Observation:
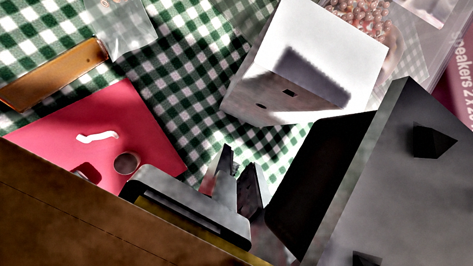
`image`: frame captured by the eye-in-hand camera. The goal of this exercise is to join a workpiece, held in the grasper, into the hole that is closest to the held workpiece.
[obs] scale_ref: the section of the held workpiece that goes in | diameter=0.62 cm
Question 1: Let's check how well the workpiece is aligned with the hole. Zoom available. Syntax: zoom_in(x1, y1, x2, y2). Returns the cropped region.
zoom_in(210, 90, 310, 190)
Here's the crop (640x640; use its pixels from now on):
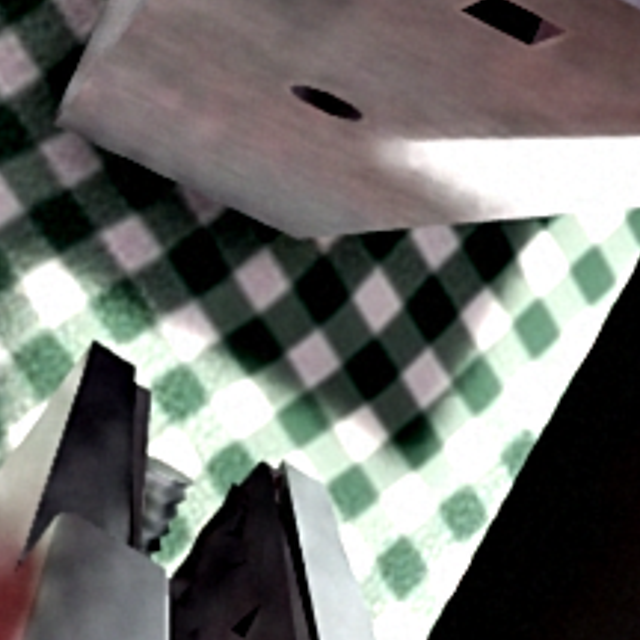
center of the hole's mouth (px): [326, 102]
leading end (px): [162, 467]
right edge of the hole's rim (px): [363, 118]
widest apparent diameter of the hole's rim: 80 px
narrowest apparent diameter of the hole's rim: 19 px
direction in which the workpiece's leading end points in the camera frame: [0.45, -0.89, -0.06]
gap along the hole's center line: 34.0 mm
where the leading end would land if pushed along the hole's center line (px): [321, 107]
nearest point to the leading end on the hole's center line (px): [164, 470]
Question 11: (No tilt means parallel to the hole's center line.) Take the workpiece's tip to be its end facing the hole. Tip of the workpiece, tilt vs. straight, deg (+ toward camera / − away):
7°
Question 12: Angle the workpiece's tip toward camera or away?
away
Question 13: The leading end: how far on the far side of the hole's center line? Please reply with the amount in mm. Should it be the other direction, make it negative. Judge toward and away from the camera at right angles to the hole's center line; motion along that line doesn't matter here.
2.4
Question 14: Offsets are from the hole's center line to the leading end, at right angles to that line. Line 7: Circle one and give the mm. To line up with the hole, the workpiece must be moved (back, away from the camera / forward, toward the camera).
Forward, toward the camera, 2.4 mm
